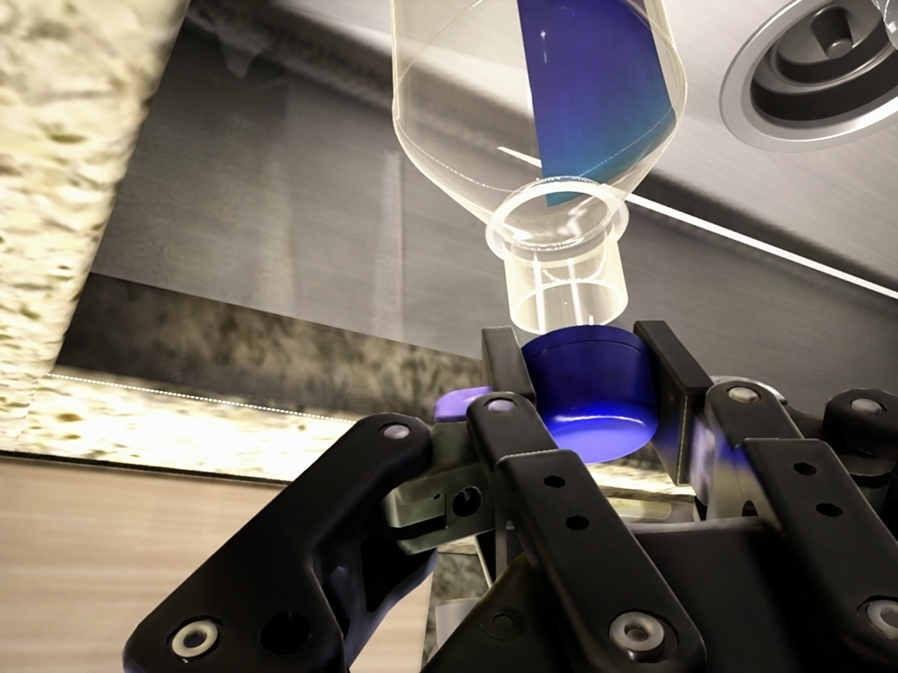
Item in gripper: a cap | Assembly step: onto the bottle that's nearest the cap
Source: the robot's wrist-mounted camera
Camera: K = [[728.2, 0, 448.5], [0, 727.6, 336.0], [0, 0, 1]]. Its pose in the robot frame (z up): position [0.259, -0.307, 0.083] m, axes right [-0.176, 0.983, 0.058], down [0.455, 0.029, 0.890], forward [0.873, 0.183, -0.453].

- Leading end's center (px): (577, 360)
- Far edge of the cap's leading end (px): (581, 391)
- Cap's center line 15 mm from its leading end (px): (587, 421)
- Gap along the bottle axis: 7.9 mm
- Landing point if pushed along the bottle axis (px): (572, 329)

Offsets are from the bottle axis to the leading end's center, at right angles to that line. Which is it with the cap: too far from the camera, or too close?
Too far from the camera, 10.3 mm.

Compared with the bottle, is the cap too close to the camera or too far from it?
Too far

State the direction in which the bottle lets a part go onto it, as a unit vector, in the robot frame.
[0.00, 0.00, -1.00]

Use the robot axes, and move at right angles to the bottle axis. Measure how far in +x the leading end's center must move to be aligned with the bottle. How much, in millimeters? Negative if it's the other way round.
-9.4

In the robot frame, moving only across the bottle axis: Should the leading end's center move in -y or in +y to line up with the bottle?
-y

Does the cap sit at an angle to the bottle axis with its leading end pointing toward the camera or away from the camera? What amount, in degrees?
Away, 6 deg

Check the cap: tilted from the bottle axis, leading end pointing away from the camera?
Yes
